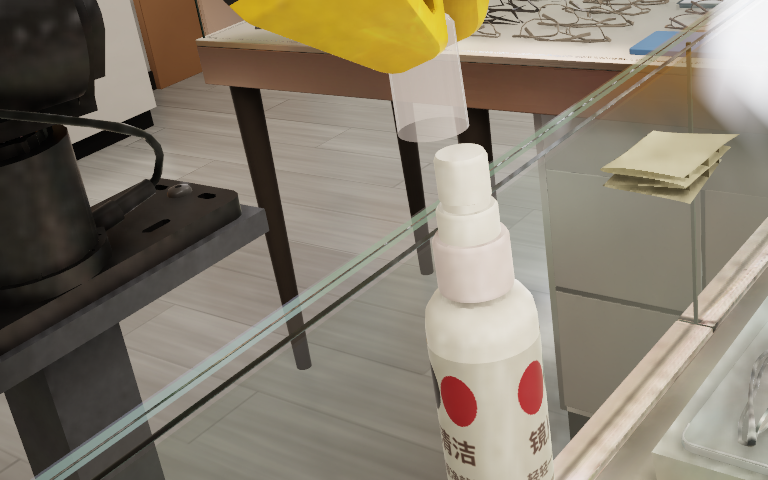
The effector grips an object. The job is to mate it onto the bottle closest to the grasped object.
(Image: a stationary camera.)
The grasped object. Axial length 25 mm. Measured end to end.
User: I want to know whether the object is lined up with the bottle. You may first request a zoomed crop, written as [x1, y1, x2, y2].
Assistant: [360, 20, 550, 210]
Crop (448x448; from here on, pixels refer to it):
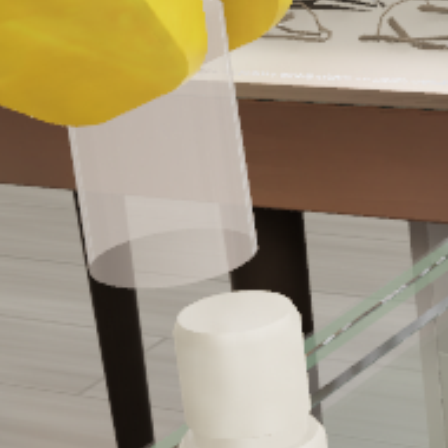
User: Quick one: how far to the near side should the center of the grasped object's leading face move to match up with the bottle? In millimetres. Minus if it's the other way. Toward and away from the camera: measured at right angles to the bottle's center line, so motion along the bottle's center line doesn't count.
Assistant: -4.8
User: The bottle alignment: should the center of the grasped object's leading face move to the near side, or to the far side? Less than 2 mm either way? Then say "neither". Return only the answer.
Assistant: Far side
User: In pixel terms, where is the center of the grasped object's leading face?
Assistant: x=173, y=257
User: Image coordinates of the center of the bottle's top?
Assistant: x=234, y=311
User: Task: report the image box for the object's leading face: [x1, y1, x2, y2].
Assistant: [89, 228, 257, 288]
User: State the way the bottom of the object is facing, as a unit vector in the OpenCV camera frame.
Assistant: [0.16, 0.90, 0.41]
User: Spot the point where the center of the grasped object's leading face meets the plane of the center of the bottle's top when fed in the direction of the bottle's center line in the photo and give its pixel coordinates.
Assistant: x=183, y=336
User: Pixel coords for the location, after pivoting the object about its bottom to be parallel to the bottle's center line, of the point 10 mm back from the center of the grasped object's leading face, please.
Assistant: x=159, y=158
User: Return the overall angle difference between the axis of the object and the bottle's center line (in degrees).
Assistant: 1
